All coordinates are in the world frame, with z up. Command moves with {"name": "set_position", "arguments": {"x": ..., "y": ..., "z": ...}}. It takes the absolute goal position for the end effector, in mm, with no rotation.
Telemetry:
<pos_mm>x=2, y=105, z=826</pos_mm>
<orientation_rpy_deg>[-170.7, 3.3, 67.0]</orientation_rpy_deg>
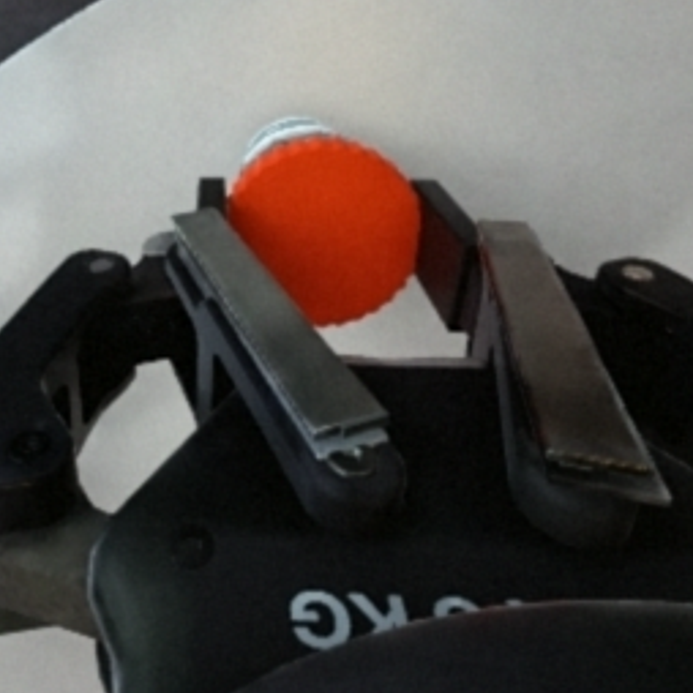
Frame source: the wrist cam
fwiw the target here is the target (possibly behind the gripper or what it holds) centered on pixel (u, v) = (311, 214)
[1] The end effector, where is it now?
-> x=2, y=105, z=826
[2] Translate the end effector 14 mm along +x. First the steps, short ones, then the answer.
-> Now at x=2, y=105, z=826
Move by x=14, y=0, z=0
x: 2 + 14 = 16
y: 105 + 0 = 105
z: 826 + 0 = 826
Answer: {"name": "set_position", "arguments": {"x": 16, "y": 105, "z": 826}}
